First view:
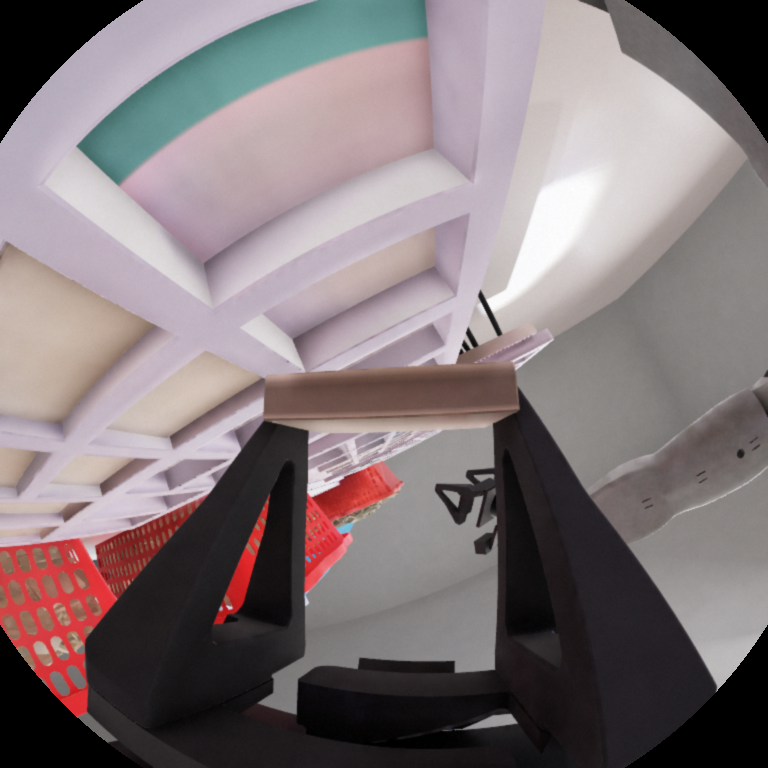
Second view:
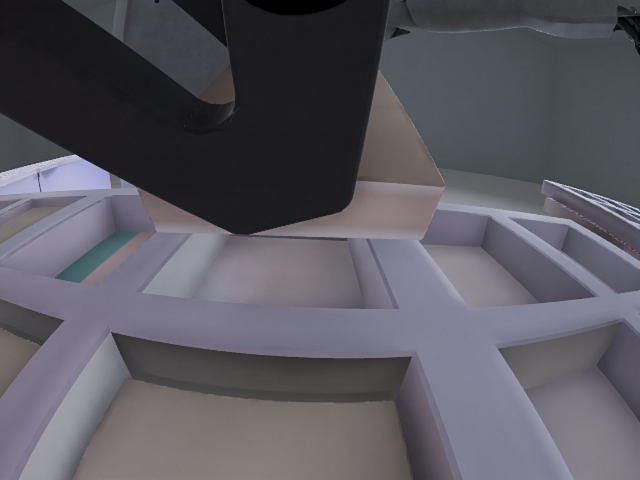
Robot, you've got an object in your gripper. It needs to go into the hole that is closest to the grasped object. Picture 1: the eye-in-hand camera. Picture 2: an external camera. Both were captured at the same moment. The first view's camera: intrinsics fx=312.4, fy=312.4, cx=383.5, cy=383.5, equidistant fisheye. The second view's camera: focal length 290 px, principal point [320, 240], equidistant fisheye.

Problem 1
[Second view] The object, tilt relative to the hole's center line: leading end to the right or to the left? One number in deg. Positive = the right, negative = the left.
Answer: 3
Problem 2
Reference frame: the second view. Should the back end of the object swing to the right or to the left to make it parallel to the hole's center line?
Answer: right
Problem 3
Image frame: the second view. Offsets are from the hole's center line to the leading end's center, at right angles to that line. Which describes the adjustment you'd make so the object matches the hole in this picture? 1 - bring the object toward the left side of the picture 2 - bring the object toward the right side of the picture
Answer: 1
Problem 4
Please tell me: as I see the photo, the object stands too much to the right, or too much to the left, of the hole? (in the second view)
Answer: Too much to the right
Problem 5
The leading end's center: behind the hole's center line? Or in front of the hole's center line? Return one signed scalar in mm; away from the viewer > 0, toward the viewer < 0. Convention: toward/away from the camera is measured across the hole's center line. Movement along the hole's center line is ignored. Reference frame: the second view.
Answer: -4.7
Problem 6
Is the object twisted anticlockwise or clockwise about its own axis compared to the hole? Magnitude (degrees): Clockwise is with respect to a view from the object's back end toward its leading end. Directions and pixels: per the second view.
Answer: 0°
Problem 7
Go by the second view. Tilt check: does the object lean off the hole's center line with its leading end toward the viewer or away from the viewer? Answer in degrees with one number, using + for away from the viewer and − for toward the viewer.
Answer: 25
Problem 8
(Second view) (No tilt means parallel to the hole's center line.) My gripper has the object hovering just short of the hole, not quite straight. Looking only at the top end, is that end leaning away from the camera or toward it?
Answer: Toward the camera.
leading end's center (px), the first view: [393, 387]
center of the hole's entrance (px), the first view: [369, 305]
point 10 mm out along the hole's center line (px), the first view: [386, 336]
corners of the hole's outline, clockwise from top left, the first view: [237, 328], [467, 212], [455, 295], [305, 373]
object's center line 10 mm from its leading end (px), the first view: [394, 426]
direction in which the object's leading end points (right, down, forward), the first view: [-0.02, -0.97, 0.22]
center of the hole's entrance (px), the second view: [279, 231]
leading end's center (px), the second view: [296, 138]
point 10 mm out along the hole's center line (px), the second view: [279, 189]
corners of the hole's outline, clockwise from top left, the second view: [227, 197], [351, 202], [397, 308], [138, 292]
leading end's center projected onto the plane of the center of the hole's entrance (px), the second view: [293, 240]
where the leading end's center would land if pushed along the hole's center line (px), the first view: [358, 318]
